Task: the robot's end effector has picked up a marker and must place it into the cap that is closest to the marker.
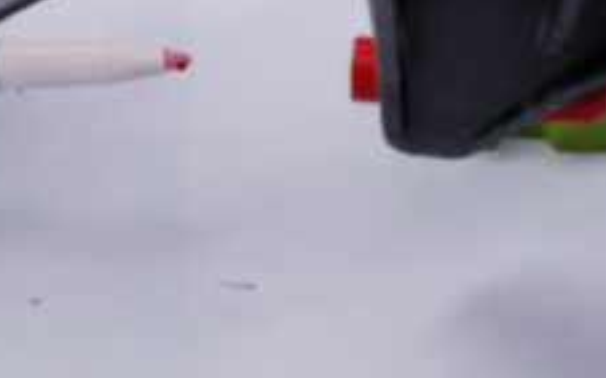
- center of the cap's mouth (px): x=354, y=68
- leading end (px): x=191, y=60
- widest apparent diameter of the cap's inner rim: 55 px
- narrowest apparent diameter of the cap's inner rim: 5 px
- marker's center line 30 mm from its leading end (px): x=20, y=64
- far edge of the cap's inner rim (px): x=356, y=69
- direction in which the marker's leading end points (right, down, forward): [0.99, -0.03, -0.15]
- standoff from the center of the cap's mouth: 27.8 mm
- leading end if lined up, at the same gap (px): x=183, y=60
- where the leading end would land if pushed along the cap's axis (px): x=357, y=69
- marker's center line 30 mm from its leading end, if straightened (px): x=19, y=51
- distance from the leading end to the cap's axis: 5.0 mm
